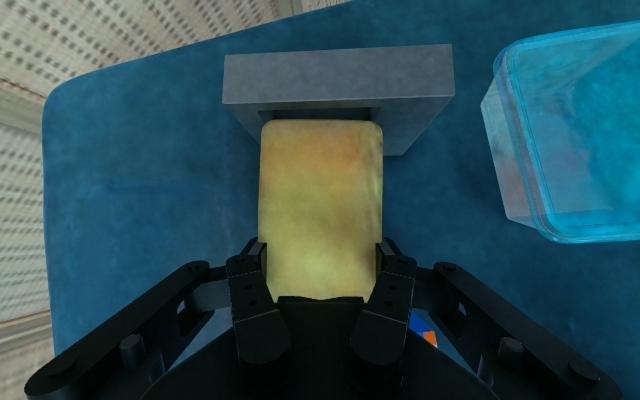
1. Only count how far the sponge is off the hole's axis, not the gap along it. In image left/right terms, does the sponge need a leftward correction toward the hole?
Yes

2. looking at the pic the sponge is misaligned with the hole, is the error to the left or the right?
to the right

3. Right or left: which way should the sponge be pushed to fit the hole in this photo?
It should be pushed to the left.

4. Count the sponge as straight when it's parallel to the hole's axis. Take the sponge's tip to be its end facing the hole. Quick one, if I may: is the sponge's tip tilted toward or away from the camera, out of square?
Toward

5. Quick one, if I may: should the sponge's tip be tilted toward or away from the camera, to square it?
Away

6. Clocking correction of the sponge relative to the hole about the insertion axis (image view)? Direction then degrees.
CCW 4 deg

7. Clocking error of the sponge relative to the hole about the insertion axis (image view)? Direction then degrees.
CW 4 deg

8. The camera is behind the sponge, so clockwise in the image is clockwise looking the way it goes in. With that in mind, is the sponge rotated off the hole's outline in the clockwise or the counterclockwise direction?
It's rotated off in the clockwise direction.
